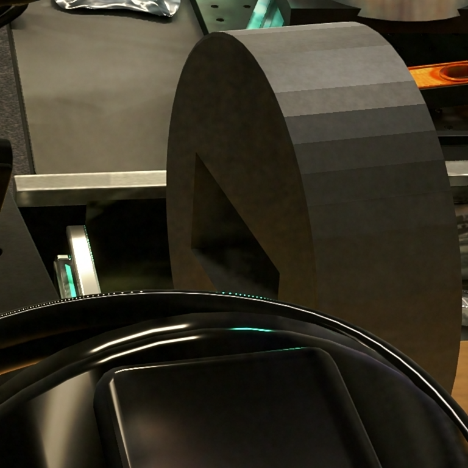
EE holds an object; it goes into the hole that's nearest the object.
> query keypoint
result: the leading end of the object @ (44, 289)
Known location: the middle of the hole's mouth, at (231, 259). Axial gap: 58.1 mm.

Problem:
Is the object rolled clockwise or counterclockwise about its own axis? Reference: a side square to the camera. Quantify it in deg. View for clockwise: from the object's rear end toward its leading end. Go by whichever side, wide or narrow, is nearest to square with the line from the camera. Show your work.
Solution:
Across its leading end, its midline runs from (35, 241) to (52, 336)
Square to the camera, that would run from (29, 233) to (58, 345)
So it's rolled about 33° clockwise
Answer: clockwise, 33°
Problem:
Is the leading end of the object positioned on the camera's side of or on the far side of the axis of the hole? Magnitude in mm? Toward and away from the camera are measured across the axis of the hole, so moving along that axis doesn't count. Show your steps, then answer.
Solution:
Leading end at (44, 289), hole at (231, 259)
Gap along the axis ≈ 58.1 mm
Pushed straight in, it lands at (227, 267)
Its miss has a component of 5.3 px away from the camera
Scale that way ≈ 1.0 px/mm
Offset = 5.3 / 1.0 = 5.3 mm
Answer: far side, 5.3 mm
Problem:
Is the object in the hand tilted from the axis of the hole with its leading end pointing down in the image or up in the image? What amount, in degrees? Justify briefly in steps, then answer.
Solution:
Leading end at (44, 289)
10 mm back along its center line: (11, 298)
If it were straight, that would be at (11, 293)
The difference has a component of 4.5 px down in the image
At about 3.36 px/mm, that's 4.5 / 3.36 = 1.3 mm
Its rear end leans asin(1.3 / 10) = 7° that way, so its leading end points up in the image
Answer: up, 7°
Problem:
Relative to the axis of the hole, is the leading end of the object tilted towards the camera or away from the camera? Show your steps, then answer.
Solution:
Leading end at (44, 289)
10 mm back along its center line: (11, 298)
If it were straight, that would be at (11, 293)
The difference has a component of 0.5 px away from the camera
At about 0.62 px/mm, that's 0.5 / 0.62 = 0.8 mm
Its rear end leans asin(0.8 / 10) = 5° that way, so its leading end points towards the camera
Answer: towards
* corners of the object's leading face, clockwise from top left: (6, 182), (68, 308), (85, 407), (23, 274)
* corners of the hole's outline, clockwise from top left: (195, 151), (280, 271), (271, 376), (190, 248)
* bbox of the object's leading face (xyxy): [6, 182, 85, 407]
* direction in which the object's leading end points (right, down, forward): [0.94, -0.25, 0.24]
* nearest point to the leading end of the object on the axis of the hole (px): (46, 281)
